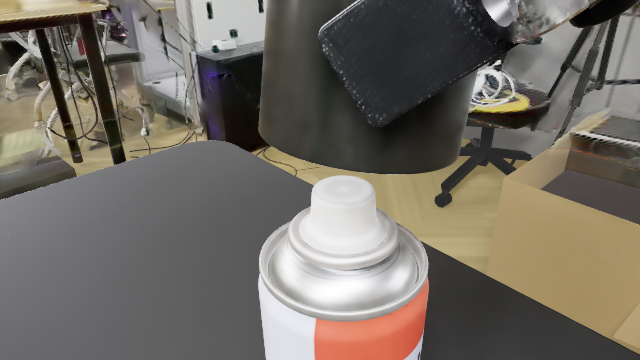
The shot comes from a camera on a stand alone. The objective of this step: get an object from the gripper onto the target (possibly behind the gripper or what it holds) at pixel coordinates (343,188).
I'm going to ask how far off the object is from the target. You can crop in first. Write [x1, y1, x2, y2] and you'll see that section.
[180, 0, 530, 350]
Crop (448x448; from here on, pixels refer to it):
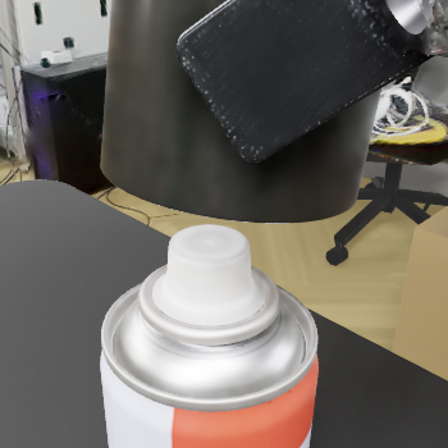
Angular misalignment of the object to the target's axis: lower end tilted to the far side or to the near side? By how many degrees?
near side, 6°
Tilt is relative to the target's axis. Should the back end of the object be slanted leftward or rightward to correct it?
It should be slanted leftward.
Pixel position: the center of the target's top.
(208, 241)
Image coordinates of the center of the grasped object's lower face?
(227, 174)
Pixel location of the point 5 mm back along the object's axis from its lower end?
(231, 151)
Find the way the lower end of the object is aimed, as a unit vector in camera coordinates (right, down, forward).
[-0.11, 0.92, 0.38]
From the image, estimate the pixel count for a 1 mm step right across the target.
4.6
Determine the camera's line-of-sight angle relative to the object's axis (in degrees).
73°
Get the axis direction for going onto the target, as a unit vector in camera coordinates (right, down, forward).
[0.02, 0.88, 0.47]
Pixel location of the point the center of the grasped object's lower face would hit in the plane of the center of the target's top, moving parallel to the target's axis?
(226, 239)
